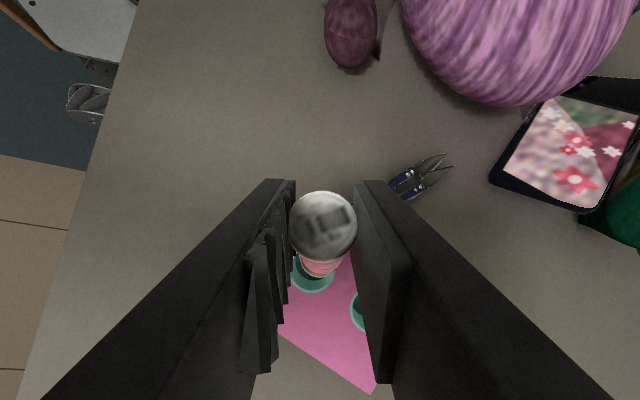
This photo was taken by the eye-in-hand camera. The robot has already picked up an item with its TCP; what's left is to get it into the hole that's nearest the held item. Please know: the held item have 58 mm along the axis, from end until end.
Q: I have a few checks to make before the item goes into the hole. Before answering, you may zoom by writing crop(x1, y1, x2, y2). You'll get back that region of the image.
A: crop(200, 120, 480, 400)
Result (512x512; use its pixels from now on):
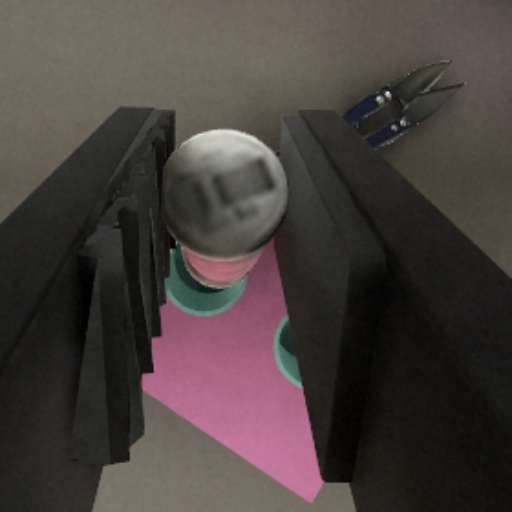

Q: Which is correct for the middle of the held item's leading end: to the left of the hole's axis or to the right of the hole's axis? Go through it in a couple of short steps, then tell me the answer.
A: Leading end at (220, 248), hole at (204, 271)
Gap along the axis ≈ 6.0 mm
Pushed straight in, it lands at (221, 243)
Its miss has a component of 17.7 px to the right
Scale that way ≈ 3.46 px/mm
Offset = 17.7 / 3.46 = 5.1 mm
Final answer: right

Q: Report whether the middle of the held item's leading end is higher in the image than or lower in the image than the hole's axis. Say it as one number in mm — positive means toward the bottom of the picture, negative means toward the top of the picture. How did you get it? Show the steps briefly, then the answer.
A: Leading end at (220, 248), hole at (204, 271)
Gap along the axis ≈ 6.0 mm
Pushed straight in, it lands at (221, 243)
Its miss has a component of 28.8 px toward the top of the picture
Scale that way ≈ 3.47 px/mm
Offset = 28.8 / 3.47 = 8.3 mm
Final answer: -8.3

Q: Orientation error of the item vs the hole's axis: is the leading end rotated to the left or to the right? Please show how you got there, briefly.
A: Leading end at (220, 248)
50 mm back along its center line: (223, 201)
If it were straight, that would be at (202, 318)
The difference has a component of 19.7 px to the right
At about 5.99 px/mm, that's 19.7 / 5.99 = 3.3 mm
Its rear end leans asin(3.3 / 50) = 4° that way, so its leading end points to the left
Final answer: left

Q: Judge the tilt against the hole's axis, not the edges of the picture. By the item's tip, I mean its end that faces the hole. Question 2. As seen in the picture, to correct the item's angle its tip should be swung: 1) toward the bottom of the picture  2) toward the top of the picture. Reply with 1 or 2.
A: 2

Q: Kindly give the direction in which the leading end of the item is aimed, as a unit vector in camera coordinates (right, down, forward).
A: [-0.01, 0.37, 0.93]
